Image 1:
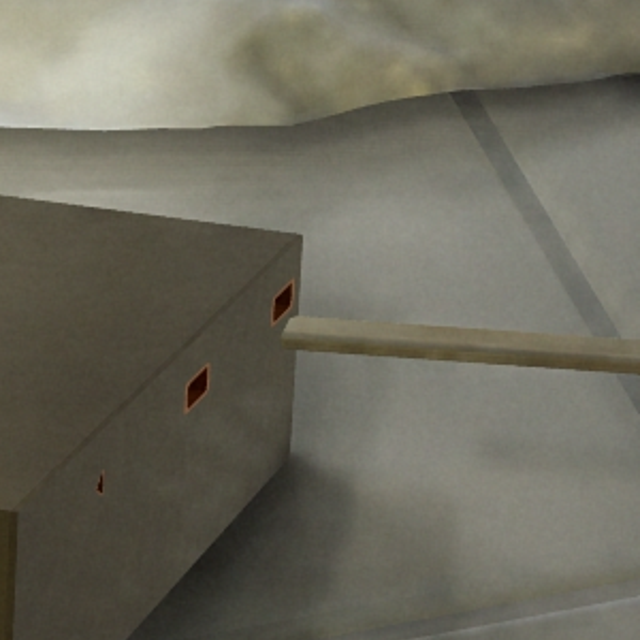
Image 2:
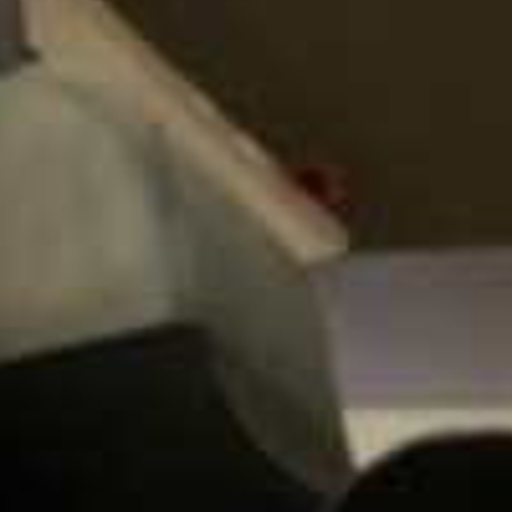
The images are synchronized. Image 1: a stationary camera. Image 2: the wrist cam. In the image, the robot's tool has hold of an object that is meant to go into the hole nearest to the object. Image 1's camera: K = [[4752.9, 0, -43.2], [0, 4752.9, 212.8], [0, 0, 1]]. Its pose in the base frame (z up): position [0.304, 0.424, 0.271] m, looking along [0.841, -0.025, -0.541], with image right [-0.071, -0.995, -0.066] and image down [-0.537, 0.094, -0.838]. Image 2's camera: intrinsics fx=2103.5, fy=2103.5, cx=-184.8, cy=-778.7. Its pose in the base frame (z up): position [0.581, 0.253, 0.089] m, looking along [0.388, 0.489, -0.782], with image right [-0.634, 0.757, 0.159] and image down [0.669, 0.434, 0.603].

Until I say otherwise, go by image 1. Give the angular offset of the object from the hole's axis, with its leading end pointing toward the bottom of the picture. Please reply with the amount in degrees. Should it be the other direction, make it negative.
4

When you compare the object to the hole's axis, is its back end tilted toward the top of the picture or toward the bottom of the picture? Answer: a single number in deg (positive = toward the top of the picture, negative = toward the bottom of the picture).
4

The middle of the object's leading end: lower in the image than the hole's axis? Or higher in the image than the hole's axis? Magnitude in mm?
higher, 6.3 mm

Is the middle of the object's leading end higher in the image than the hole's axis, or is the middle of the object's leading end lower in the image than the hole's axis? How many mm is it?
higher, 6.3 mm

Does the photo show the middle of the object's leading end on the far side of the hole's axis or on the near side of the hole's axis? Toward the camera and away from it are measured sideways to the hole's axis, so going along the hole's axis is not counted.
near side

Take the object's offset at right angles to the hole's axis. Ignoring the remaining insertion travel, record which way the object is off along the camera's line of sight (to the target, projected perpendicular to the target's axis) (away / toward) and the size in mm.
Toward, 7.3 mm

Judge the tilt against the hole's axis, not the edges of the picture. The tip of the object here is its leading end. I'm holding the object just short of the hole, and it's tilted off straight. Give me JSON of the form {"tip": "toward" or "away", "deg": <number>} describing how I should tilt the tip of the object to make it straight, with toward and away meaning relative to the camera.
{"tip": "away", "deg": 2}

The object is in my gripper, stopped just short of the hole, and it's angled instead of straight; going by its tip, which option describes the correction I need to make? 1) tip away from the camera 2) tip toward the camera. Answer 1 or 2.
1
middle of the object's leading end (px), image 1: (285, 332)
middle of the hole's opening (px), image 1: (197, 388)
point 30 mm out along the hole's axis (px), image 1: (508, 432)
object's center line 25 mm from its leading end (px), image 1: (554, 350)
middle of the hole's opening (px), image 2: (285, 185)
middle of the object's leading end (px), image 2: (316, 249)
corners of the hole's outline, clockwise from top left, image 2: (243, 171), (327, 166), (329, 199), (244, 204)
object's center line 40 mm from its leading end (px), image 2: (79, 42)
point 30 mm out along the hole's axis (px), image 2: (148, 16)
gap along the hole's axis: 9.6 mm
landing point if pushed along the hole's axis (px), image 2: (355, 297)
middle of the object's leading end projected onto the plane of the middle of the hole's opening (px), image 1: (186, 318)

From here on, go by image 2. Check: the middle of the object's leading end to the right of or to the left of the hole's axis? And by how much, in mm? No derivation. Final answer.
right, 3.8 mm

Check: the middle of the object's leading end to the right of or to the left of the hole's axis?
right
